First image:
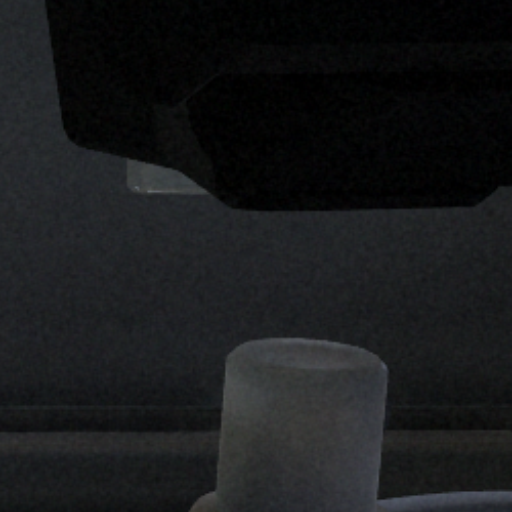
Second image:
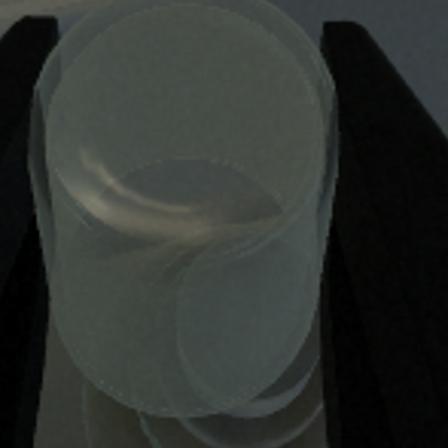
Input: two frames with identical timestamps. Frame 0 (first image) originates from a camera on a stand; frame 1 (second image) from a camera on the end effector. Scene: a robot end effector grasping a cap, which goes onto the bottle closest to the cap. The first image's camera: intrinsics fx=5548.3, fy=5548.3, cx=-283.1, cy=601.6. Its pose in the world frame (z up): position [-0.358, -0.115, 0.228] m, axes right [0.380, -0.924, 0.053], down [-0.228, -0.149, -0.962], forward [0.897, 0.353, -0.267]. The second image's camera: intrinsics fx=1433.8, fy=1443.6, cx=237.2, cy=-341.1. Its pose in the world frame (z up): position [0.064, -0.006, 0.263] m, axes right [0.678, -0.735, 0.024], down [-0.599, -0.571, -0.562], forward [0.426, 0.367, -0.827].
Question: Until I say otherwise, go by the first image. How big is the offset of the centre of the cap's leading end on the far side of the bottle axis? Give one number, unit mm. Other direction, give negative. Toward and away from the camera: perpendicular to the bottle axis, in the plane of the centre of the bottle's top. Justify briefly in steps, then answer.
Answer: Leading end at (257, 192), bottle at (308, 354)
Gap along the axis ≈ 14.0 mm
Pushed straight on, it lands at (243, 355)
Its miss has a component of 6.4 px towards the camera
Scale that way ≈ 2.59 px/mm
Offset = 6.4 / 2.59 = 2.5 mm
=> -2.5
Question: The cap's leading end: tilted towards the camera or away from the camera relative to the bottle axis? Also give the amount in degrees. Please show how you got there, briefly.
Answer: If it were straight, the cap would be seen about 79° from end-on
It's seen about 89° from end-on
Its upper end leans 89 - 79 = 10° away from the camera, so its leading end points towards the camera
=> 10 degrees towards
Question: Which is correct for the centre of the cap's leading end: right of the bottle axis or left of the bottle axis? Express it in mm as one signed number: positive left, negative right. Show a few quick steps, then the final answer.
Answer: Leading end at (257, 192), bottle at (308, 354)
Gap along the axis ≈ 14.0 mm
Pushed straight on, it lands at (243, 355)
Its miss has a component of 63.8 px left
Scale that way ≈ 11.96 px/mm
Offset = 63.8 / 11.96 = 5.3 mm
=> 5.3
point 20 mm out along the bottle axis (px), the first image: (327, 120)
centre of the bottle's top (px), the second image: (252, 311)
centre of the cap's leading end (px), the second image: (184, 275)
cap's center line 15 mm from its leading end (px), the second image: (184, 189)
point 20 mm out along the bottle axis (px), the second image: (260, 262)
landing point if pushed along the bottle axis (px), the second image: (185, 308)
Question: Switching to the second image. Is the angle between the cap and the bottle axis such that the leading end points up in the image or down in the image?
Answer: down
